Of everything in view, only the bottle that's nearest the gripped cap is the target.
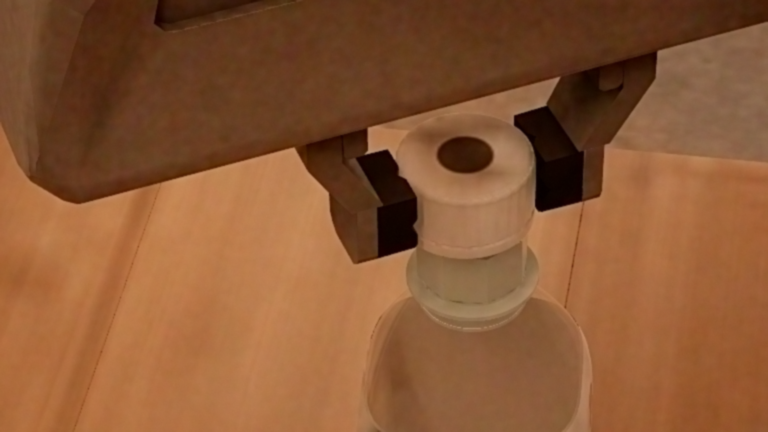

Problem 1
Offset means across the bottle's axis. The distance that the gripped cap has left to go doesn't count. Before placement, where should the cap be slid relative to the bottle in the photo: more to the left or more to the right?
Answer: It should be slid more to the right.

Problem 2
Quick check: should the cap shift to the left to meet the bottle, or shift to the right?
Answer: It should shift to the right.

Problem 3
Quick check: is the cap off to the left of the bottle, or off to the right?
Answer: It's off to the left.

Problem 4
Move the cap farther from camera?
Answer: Yes
